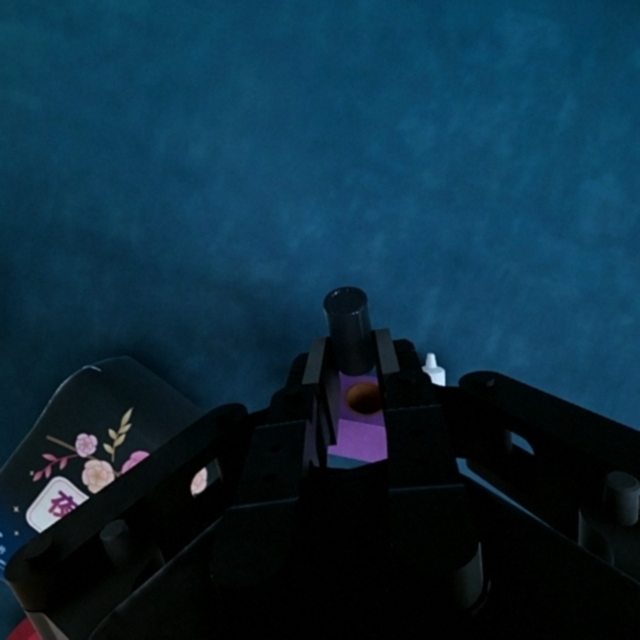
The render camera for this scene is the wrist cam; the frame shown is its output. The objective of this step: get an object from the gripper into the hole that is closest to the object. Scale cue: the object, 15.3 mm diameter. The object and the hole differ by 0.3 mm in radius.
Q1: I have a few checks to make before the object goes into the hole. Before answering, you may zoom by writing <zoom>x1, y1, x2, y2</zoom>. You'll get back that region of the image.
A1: <zoom>280, 270, 450, 440</zoom>
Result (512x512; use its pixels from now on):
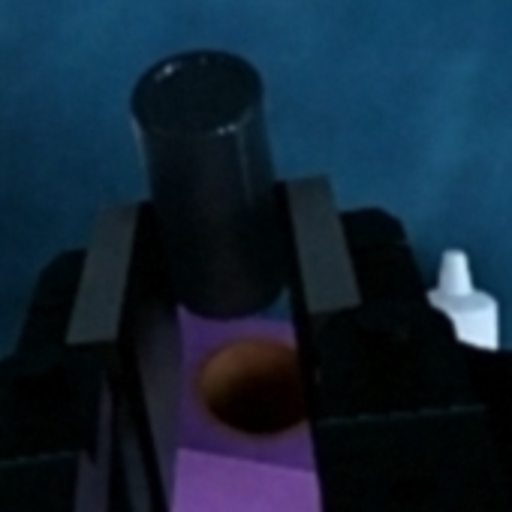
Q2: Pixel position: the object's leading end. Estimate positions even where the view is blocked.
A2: (229, 275)
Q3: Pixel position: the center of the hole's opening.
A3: (260, 386)
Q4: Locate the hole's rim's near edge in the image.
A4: (260, 434)
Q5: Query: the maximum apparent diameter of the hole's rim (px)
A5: 119
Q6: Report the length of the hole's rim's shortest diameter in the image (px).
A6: 92
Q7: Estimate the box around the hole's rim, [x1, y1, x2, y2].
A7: [200, 341, 320, 434]
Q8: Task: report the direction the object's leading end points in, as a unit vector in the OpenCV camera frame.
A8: [0.17, 0.72, 0.67]
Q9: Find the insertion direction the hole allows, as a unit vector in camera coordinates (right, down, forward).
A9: [0.06, 0.77, 0.64]
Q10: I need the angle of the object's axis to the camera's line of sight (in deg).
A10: 41.4
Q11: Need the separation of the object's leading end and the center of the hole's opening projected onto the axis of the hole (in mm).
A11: 19
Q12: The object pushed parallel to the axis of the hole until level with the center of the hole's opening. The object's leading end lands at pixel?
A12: (230, 373)
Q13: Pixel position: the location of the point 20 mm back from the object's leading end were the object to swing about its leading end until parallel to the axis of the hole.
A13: (227, 154)
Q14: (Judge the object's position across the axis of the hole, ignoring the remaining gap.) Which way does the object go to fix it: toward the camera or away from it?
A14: Toward the camera, 2 mm.
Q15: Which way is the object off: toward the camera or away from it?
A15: Away from the camera, 2 mm.
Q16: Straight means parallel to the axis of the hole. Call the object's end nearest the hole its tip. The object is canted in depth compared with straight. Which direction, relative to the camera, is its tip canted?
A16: Away from the camera
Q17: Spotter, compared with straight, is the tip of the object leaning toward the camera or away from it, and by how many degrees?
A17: Away from the camera, 4.0°
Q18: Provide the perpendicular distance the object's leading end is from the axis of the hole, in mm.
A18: 5
